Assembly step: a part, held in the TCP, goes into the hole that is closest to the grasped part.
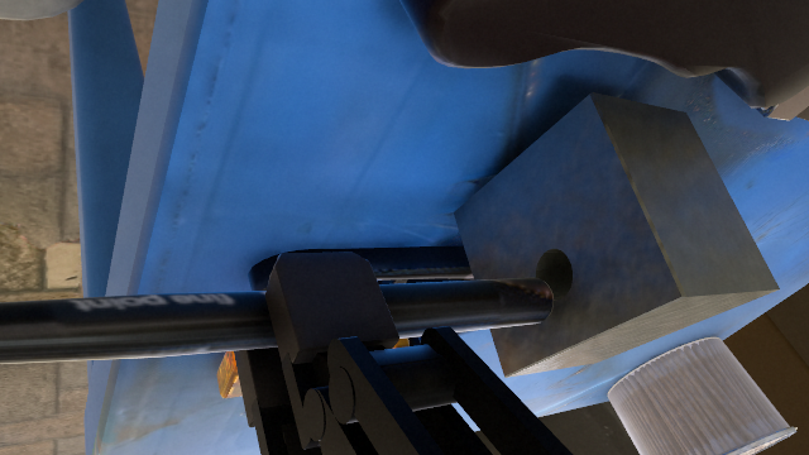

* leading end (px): (540, 300)
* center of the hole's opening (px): (553, 274)
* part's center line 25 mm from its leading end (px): (459, 304)
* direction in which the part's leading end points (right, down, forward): [0.84, 0.03, 0.55]
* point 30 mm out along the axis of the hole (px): (455, 277)
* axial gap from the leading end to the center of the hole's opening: 0.2 cm
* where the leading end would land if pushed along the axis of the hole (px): (547, 299)
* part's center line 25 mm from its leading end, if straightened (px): (459, 305)

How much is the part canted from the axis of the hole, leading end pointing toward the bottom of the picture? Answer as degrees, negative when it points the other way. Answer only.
1

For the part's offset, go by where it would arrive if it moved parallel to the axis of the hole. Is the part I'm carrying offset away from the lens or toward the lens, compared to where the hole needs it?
It's offset away from the lens.

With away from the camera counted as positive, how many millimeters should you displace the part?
-3 mm
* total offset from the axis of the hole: 0.7 cm
